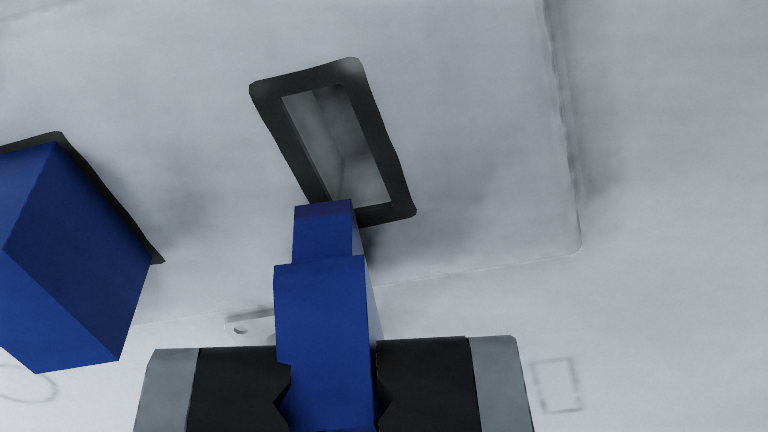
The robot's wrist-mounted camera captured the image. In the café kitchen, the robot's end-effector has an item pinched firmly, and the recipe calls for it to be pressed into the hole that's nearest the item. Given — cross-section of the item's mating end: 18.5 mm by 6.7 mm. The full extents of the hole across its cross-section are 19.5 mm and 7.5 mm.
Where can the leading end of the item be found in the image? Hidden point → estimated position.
(336, 252)
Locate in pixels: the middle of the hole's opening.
(339, 155)
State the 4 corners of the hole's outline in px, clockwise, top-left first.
(276, 97), (343, 82), (394, 206), (337, 217)
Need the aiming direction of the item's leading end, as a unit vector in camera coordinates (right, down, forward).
[-0.04, -0.74, 0.67]
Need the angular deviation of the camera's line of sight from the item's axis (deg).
50 degrees
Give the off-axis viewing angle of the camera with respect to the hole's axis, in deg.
43 degrees
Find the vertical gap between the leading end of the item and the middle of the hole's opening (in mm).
3 mm
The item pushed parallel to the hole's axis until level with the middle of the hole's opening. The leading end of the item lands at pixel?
(338, 232)
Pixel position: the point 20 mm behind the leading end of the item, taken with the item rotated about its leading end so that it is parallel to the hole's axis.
(323, 396)
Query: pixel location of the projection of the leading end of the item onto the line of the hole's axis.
(337, 176)
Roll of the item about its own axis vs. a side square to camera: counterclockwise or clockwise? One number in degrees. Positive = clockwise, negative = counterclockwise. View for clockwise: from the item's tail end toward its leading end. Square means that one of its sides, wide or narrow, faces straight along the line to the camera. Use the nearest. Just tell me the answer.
-10
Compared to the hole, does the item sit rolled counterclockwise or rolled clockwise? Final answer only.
Clockwise
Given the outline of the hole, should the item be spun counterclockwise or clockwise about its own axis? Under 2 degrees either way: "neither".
Counterclockwise
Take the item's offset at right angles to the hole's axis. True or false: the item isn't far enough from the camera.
False
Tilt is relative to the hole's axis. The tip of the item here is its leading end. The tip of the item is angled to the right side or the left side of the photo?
It is angled to the left side.
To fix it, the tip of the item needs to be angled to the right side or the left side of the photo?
It needs to be angled to the right side.
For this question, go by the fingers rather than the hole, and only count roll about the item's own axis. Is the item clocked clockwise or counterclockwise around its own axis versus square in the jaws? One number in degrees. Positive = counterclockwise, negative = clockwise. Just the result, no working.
7
